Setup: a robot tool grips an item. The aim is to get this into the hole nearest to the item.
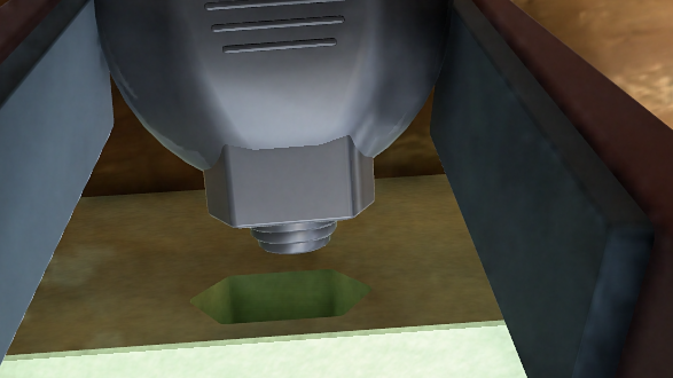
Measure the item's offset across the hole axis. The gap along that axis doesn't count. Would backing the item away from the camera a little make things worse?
No
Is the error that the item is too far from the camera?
No
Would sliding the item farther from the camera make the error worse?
No
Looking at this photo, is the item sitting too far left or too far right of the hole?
It's sitting too far right.
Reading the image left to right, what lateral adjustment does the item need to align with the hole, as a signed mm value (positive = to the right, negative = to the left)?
-2.3 mm
